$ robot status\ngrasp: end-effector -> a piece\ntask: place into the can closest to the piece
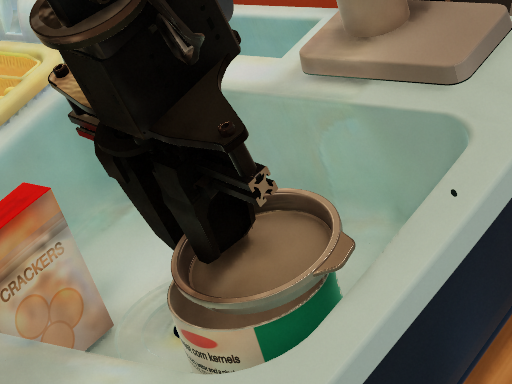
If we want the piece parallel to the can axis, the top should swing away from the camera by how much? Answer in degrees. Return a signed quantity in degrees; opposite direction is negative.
3
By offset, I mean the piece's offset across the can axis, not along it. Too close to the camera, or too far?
Too close.
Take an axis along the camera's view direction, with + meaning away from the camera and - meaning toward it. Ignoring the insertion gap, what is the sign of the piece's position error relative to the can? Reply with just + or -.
-
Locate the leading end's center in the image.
(262, 262)
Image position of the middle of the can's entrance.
(248, 277)
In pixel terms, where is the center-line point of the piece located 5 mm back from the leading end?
(257, 251)
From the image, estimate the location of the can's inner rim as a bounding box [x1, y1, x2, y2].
[170, 229, 327, 328]
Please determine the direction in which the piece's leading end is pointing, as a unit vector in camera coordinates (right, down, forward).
[0.30, 0.78, 0.56]
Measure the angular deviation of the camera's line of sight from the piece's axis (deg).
54
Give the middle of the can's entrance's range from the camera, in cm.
59.6 cm
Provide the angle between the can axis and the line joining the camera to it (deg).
57
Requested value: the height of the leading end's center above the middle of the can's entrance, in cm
0.5
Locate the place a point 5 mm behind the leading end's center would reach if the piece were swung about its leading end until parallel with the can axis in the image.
(258, 251)
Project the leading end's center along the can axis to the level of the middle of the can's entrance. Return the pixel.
(265, 273)
